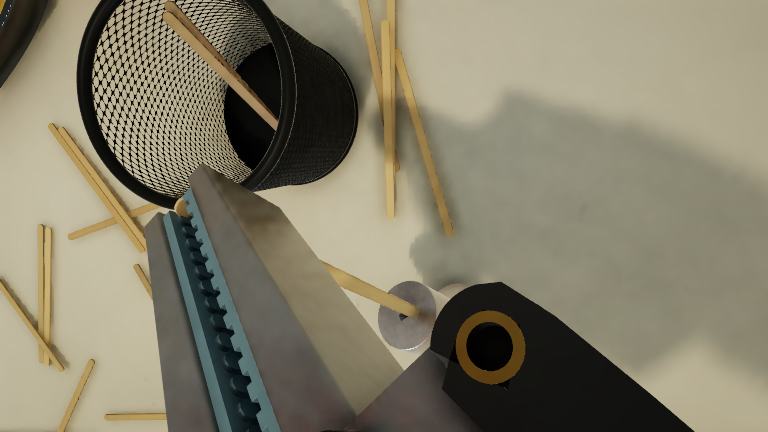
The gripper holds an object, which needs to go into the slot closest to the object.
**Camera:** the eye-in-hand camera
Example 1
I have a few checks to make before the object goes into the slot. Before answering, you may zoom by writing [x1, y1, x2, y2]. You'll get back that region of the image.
[360, 260, 460, 360]
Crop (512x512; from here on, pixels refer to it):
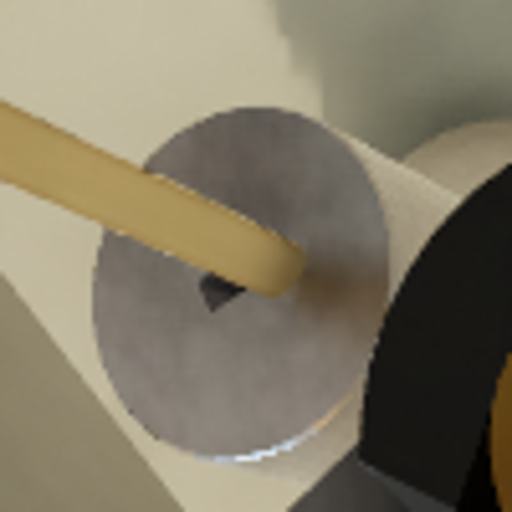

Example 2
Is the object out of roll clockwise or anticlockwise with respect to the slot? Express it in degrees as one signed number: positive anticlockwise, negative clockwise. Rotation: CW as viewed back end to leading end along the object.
25

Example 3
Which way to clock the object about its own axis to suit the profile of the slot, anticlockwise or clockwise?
Clockwise

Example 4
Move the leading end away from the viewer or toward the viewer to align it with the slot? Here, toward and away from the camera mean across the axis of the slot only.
Away

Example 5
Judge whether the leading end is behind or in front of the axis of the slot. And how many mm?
5.8 mm in front

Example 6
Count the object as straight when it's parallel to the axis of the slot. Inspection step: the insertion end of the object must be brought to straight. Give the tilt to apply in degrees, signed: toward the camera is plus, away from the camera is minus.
2°

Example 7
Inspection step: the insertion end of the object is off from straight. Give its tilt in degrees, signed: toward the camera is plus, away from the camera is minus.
-2°

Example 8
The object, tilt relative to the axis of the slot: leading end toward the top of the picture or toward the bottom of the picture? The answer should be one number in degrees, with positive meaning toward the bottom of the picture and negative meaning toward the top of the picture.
1
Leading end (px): [293, 275]
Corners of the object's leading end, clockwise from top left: [303, 247], [314, 255], [283, 303], [272, 295]
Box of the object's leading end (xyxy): [272, 247, 314, 303]
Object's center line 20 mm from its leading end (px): [169, 217]
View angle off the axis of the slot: 33°
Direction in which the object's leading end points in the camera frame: [0.52, 0.39, 0.76]
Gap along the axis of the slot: 0.9 mm
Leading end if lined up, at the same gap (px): [229, 274]
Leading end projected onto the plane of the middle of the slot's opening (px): [298, 277]
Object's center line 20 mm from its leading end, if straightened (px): [159, 218]
